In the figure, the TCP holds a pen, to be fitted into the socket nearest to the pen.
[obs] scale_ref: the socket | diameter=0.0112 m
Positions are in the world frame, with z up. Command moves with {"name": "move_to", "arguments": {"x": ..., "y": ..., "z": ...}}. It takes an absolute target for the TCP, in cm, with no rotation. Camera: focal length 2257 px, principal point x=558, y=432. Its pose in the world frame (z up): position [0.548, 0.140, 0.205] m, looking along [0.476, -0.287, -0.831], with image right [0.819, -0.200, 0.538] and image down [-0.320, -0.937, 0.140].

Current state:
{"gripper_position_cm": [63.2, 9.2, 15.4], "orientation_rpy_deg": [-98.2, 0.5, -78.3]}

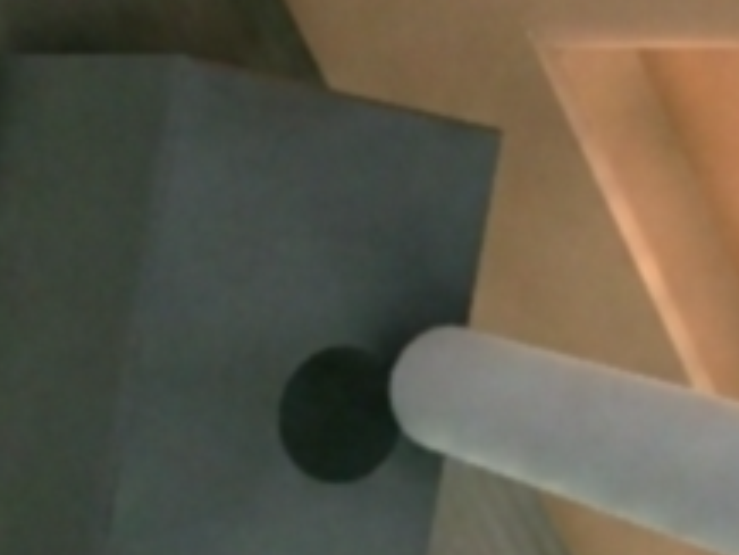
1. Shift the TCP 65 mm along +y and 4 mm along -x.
{"name": "move_to", "arguments": {"x": 62.8, "y": 15.7, "z": 15.4}}
